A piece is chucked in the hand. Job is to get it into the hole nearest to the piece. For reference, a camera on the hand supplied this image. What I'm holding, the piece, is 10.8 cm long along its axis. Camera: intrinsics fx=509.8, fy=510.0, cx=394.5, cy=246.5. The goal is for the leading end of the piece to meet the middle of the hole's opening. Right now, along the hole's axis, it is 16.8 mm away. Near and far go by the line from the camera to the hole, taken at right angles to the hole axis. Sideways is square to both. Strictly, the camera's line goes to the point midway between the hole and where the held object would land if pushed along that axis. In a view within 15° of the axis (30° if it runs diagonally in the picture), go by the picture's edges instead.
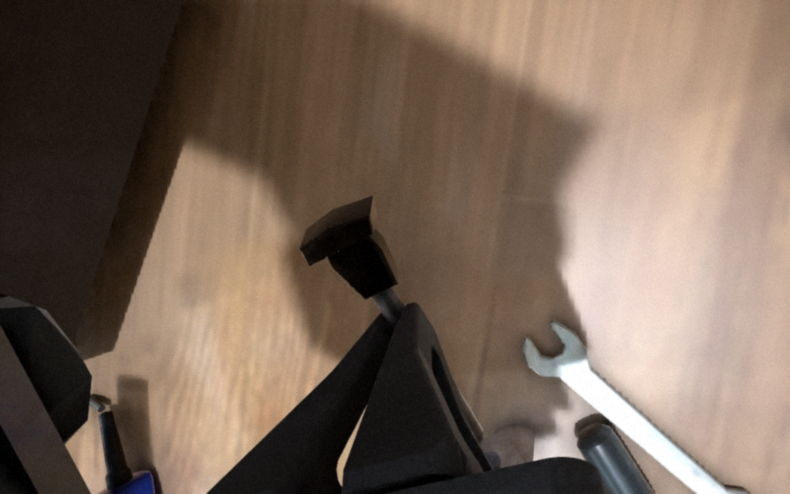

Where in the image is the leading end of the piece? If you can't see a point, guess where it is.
(479, 441)

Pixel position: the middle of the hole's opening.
(489, 462)

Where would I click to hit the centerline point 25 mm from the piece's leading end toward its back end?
(453, 401)

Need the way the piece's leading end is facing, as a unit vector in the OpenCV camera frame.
[0.45, 0.74, 0.50]

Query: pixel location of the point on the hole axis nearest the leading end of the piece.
(473, 440)

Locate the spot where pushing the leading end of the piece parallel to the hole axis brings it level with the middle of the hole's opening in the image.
(496, 464)

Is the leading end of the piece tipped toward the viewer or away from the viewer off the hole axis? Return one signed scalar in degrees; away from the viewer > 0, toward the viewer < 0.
-1

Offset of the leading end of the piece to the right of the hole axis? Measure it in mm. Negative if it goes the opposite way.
1.6

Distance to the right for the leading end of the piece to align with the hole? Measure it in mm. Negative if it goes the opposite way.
-1.6

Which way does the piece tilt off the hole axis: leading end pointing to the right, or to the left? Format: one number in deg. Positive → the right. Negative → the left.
-1

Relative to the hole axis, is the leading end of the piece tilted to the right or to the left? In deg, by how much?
1 degree left

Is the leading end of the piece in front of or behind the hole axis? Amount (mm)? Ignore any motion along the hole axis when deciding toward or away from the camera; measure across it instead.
2.3 mm in front
